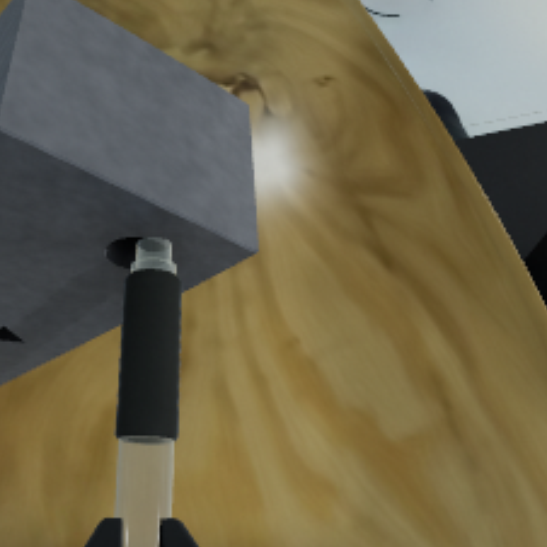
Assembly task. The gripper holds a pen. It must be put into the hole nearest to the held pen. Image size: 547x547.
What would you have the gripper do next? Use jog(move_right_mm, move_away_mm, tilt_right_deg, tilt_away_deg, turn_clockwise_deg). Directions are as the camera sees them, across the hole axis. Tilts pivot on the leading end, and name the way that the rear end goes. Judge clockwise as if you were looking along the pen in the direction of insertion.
jog(-3.3, 6.5, 0, -7, 0)

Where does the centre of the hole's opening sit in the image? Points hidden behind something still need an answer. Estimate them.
(137, 254)

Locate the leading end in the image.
(154, 244)

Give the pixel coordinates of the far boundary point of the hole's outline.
(136, 269)

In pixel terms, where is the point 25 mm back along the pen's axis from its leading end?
(149, 373)

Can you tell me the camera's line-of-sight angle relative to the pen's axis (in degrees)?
65

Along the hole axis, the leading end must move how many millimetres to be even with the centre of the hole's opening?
1.6 mm

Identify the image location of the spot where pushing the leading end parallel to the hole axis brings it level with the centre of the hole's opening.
(154, 237)

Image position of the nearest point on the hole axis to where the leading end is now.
(136, 260)

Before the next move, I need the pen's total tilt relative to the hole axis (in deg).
7
